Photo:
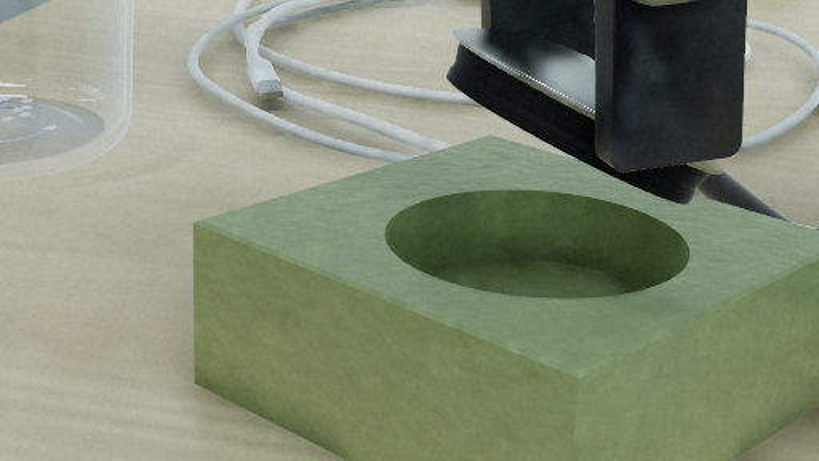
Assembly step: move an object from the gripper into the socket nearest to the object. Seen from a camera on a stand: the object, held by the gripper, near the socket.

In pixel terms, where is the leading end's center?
[566, 139]
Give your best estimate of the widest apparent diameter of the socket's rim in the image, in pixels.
306
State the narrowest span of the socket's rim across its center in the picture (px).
106
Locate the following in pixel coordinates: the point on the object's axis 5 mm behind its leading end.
[580, 113]
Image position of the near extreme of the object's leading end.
[577, 159]
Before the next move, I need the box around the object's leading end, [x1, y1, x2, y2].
[445, 76, 688, 205]
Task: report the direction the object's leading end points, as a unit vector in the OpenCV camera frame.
[-0.45, 0.87, 0.18]
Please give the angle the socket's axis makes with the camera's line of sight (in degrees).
69.6
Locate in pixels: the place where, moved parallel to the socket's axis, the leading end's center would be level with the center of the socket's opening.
[556, 264]
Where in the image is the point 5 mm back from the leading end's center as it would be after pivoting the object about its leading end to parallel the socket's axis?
[569, 111]
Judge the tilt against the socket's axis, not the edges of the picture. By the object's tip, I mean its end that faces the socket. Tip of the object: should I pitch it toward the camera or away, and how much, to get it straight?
Away, 11.3°
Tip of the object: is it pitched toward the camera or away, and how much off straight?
Toward, 11.3°
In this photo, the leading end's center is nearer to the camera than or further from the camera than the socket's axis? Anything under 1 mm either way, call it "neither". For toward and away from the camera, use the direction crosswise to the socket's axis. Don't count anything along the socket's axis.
Nearer
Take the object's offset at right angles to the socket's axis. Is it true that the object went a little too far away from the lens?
No
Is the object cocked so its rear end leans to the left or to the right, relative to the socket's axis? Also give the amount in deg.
23.5° right
